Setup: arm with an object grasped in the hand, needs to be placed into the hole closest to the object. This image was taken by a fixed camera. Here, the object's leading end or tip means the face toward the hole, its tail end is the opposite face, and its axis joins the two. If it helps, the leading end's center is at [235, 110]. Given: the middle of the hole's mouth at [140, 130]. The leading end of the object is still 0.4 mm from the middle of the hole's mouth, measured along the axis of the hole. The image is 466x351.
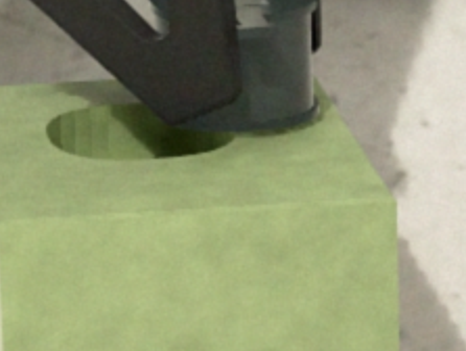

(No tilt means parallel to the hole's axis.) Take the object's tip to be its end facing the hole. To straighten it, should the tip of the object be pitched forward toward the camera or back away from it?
The tip should be pitched back away from the camera.
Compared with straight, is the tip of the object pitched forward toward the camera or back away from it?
The tip is pitched forward toward the camera.
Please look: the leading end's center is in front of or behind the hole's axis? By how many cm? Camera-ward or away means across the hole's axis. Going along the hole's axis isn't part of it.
behind, 1.00 cm
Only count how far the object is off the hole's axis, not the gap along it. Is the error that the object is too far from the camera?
Yes
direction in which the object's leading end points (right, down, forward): [0.05, 0.97, 0.22]
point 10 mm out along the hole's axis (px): [138, 74]
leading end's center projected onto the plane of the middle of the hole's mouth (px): [235, 112]
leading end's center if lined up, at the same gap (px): [140, 127]
